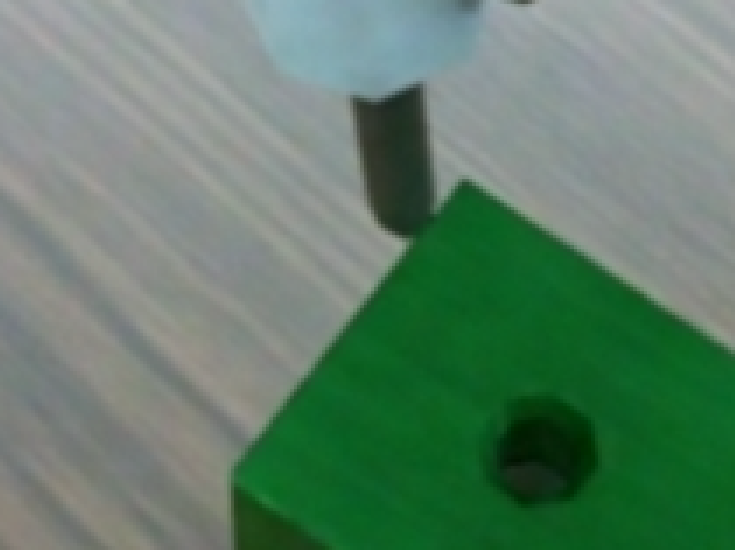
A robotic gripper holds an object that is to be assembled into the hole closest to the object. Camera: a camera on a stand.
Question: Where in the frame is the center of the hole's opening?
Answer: (537, 449)
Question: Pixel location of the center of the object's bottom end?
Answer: (407, 229)
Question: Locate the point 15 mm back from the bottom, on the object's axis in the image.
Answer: (391, 121)
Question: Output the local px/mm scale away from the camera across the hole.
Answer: 13.7
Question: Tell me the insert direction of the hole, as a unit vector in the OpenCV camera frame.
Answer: [0.00, 0.38, 0.93]
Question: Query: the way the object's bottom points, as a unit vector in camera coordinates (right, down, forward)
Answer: [0.08, 0.39, 0.92]
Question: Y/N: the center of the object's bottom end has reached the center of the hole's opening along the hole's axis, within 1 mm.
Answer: no
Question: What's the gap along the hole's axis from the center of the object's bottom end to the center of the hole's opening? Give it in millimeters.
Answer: 20 mm
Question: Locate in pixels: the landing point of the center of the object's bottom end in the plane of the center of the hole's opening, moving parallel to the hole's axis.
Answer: (400, 350)
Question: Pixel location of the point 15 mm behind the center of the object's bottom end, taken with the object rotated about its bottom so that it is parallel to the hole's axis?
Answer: (412, 124)
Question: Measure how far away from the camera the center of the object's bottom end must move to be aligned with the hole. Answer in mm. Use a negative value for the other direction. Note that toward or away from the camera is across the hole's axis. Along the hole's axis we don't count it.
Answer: -6
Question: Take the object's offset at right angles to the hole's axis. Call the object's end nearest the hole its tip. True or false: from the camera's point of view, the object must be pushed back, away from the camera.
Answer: False
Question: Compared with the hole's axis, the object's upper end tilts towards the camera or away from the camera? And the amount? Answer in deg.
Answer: 0 degrees
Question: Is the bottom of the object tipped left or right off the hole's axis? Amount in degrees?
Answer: 5 degrees right
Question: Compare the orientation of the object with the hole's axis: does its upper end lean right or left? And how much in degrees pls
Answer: 5 degrees left
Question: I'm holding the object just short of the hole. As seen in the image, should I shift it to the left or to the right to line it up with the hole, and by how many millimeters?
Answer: To the right, 10 mm
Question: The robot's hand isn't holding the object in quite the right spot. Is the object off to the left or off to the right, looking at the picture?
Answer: It's off to the left.
